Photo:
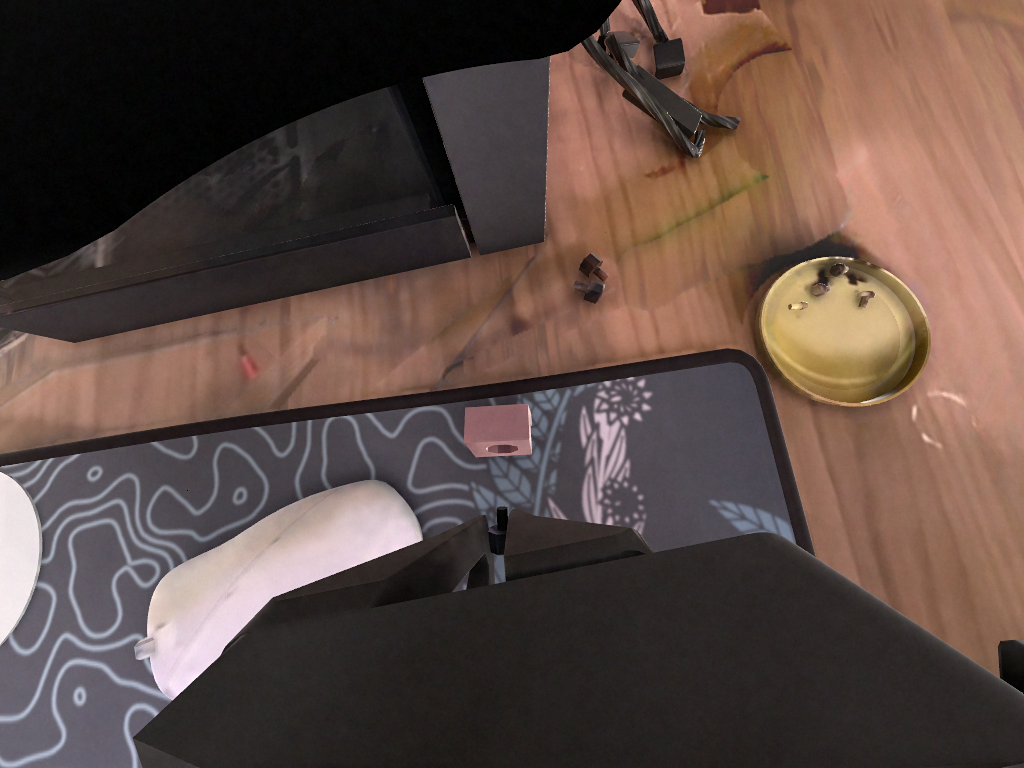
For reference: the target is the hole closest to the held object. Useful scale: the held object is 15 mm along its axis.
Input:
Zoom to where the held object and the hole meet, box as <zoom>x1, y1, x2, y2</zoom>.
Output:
<zoom>400, 420, 580, 600</zoom>
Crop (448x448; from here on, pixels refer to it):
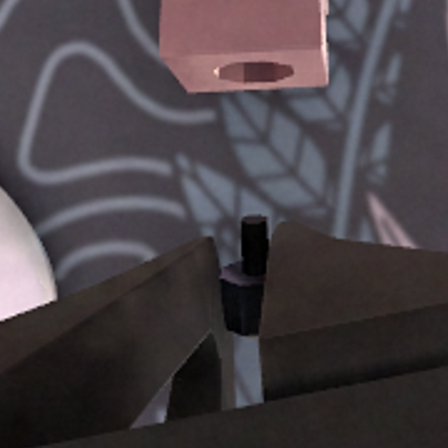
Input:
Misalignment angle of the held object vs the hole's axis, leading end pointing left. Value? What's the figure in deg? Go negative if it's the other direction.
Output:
1
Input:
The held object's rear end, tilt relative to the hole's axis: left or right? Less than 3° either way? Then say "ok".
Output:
ok
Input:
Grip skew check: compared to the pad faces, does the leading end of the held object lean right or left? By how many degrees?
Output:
Right, 9°
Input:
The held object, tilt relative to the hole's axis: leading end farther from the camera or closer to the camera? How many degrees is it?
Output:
Closer, 23°
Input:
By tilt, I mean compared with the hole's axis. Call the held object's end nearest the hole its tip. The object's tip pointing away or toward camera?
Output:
toward
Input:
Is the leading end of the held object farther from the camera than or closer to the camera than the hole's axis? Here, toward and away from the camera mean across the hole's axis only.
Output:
Farther
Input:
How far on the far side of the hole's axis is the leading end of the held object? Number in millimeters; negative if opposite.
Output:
7.8
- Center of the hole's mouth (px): [254, 72]
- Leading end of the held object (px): [254, 219]
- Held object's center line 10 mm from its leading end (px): [256, 293]
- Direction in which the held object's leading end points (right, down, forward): [-0.04, -1.00, 0.07]
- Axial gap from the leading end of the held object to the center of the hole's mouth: 18.5 mm
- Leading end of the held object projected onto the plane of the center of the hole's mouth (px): [252, 87]
